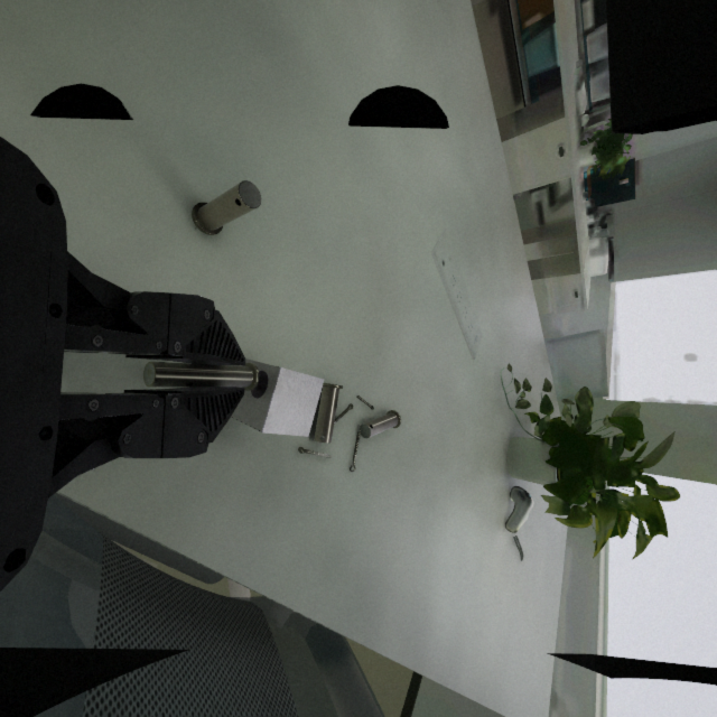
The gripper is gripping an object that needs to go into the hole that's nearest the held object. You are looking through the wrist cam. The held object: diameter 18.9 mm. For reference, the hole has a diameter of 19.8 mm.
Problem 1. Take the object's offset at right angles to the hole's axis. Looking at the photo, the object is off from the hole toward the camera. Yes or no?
Yes
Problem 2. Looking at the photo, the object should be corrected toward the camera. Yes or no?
No
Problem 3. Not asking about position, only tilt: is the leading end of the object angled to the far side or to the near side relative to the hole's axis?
far side
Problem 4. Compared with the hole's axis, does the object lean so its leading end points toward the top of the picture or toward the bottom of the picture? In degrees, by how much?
up, 10°
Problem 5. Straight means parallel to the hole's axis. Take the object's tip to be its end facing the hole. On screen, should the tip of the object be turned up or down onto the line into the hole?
down
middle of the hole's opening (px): (259, 384)
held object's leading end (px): (250, 376)
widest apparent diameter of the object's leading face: 28 px
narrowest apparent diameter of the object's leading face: 18 px
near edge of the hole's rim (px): (267, 386)
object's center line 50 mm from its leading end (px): (175, 374)
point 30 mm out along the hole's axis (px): (219, 375)
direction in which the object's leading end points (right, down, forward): [0.56, 0.06, 0.82]
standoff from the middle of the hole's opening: 10.4 mm
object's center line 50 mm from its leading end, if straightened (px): (174, 359)
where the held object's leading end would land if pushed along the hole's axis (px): (263, 379)
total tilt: 11°
